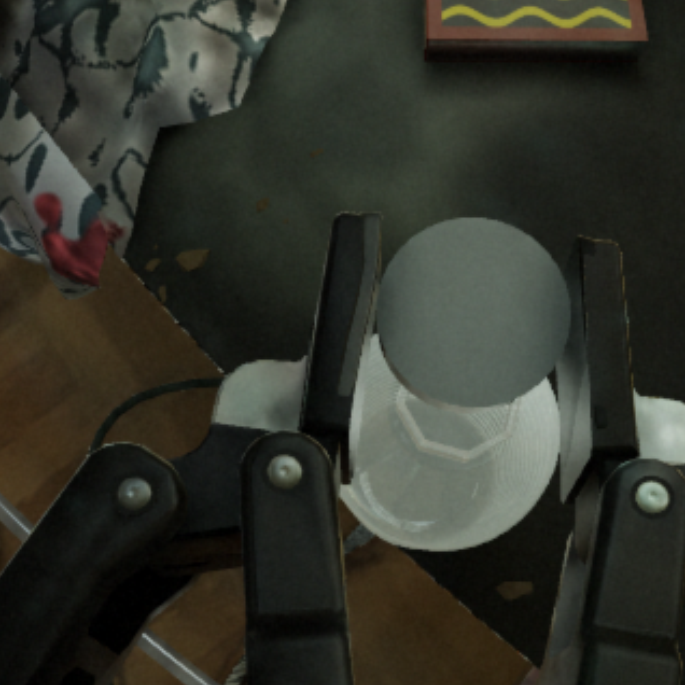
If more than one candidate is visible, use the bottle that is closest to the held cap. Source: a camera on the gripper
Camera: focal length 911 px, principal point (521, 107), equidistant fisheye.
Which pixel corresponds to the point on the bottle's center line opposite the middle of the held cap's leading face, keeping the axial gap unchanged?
(475, 366)

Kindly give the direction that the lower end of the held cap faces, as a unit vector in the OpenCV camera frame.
[-0.14, 0.40, 0.91]

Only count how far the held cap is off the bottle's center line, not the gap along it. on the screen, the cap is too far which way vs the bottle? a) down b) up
b

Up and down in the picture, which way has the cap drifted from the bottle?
Up

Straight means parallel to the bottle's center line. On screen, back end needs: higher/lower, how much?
Higher, 4°

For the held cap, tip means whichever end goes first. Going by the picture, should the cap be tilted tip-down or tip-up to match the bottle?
tip-down

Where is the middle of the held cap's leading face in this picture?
(467, 324)

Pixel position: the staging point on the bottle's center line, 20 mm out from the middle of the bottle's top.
(470, 377)

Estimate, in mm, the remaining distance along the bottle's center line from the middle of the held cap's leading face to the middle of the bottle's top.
Can't tell exactly when looking along the axis: roughly 25 to 44 mm. A side view would settle it.

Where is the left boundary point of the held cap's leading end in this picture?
(377, 319)

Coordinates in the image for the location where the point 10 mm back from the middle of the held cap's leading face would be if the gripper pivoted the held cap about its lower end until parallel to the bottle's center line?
(473, 308)

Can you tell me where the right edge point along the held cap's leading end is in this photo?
(557, 327)

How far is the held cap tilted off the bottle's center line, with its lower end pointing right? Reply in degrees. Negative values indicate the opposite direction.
0

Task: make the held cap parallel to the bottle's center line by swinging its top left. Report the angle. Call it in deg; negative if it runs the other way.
0
